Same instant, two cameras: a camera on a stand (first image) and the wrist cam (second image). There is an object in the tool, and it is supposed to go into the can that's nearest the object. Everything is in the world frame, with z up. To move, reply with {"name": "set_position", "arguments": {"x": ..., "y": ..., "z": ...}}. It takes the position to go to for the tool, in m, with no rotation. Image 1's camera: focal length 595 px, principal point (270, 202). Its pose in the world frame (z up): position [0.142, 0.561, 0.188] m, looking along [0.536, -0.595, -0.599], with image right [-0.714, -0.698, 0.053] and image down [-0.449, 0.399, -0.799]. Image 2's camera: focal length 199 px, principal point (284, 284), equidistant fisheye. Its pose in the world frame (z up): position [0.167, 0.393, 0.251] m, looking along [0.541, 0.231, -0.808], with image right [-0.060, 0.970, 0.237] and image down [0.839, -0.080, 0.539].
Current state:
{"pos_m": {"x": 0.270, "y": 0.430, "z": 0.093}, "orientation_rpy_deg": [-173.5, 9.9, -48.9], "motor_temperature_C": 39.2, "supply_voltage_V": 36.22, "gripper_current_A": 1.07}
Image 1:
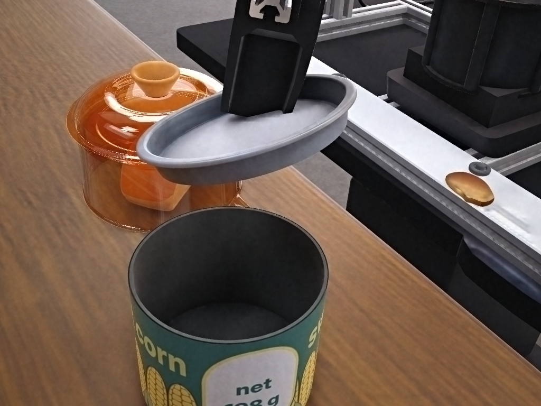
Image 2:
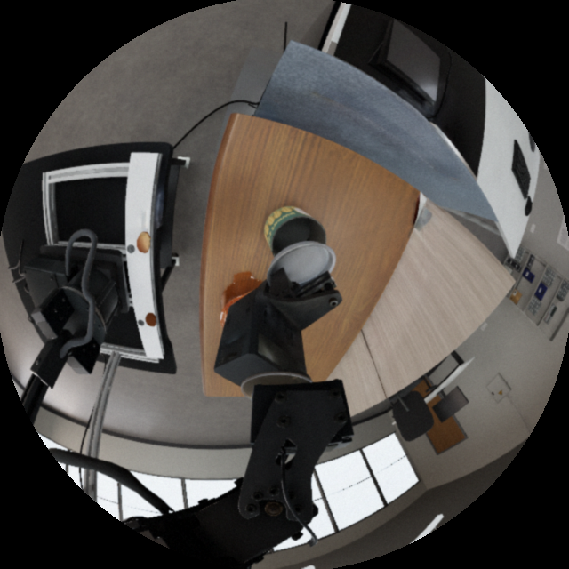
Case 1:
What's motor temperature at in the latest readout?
39.2 C

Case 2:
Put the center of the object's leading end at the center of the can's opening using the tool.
{"name": "set_position", "arguments": {"x": 0.265, "y": 0.443, "z": 0.052}}
